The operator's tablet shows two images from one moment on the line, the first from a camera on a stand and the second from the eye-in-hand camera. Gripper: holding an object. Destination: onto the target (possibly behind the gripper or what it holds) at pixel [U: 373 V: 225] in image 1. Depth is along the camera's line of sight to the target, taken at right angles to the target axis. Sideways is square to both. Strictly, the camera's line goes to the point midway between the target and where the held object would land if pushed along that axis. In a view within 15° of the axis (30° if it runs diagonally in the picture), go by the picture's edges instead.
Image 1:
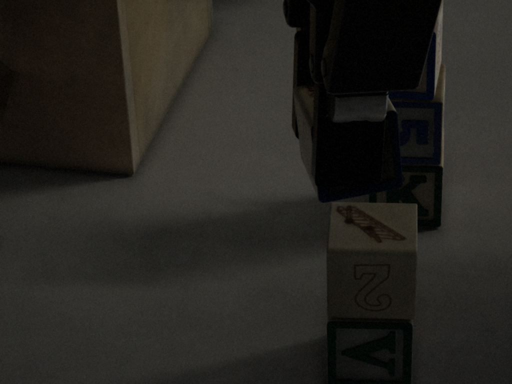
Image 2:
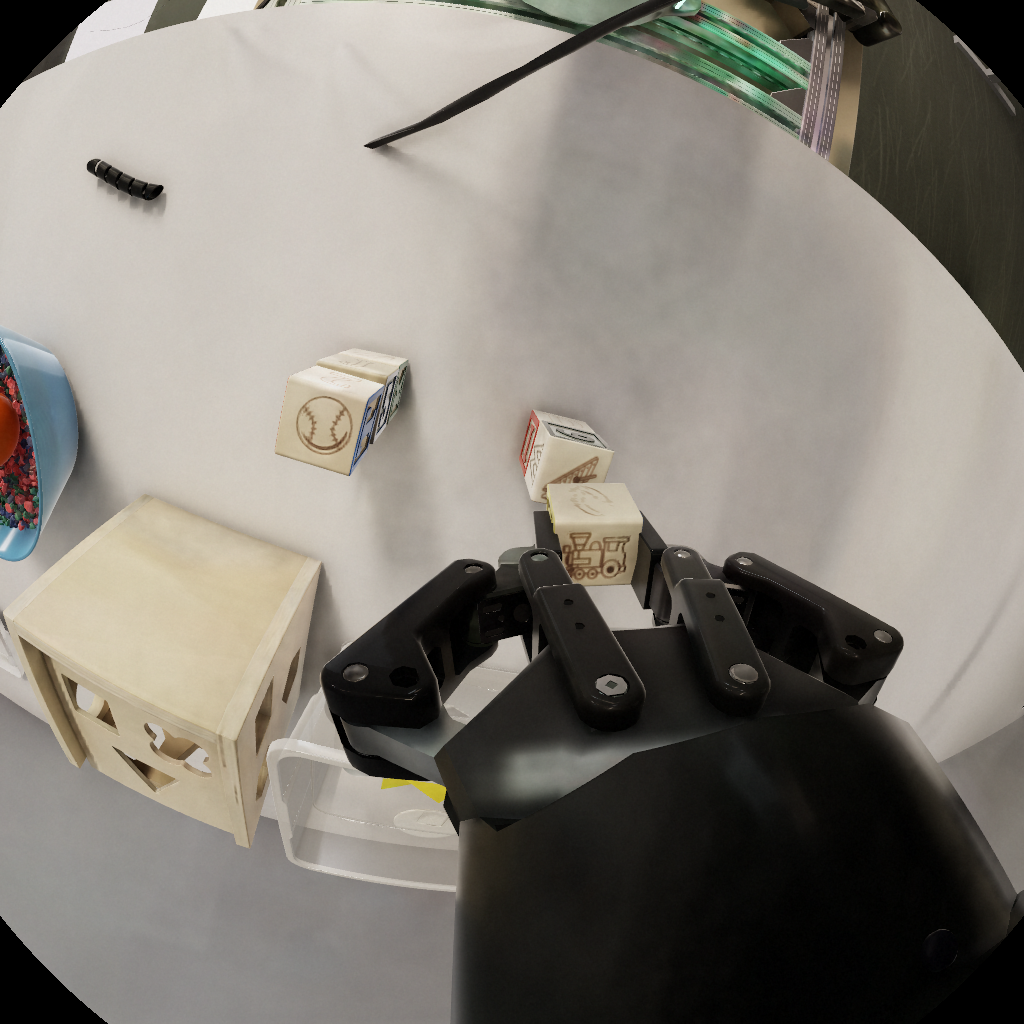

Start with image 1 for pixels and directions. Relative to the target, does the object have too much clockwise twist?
No.
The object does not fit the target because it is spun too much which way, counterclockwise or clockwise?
counterclockwise
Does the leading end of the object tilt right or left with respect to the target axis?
right
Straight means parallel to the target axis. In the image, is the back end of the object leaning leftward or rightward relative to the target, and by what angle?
Leftward, 5°
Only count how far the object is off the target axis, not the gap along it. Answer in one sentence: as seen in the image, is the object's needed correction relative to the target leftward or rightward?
Its needed correction is rightward.
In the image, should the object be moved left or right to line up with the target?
Right
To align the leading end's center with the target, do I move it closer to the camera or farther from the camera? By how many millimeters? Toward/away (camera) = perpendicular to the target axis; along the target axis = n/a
1.7 mm farther
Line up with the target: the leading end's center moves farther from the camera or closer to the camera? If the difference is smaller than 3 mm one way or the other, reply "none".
none
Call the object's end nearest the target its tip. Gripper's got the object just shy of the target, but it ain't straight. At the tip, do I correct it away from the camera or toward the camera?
Away
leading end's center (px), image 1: (351, 174)
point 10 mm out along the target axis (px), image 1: (373, 201)
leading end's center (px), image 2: (583, 514)
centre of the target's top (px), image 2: (573, 476)
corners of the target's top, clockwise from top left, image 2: (550, 435), (616, 451), (594, 514), (530, 501)
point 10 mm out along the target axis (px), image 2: (578, 485)
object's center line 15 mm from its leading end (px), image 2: (590, 534)
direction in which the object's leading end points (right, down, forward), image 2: [-0.02, -0.49, 0.87]
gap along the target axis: 21.7 mm
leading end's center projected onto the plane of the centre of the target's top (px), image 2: (572, 492)
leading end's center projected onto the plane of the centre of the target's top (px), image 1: (351, 228)
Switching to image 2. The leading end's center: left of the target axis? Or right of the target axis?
left
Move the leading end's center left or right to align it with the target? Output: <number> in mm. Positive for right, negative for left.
3.7
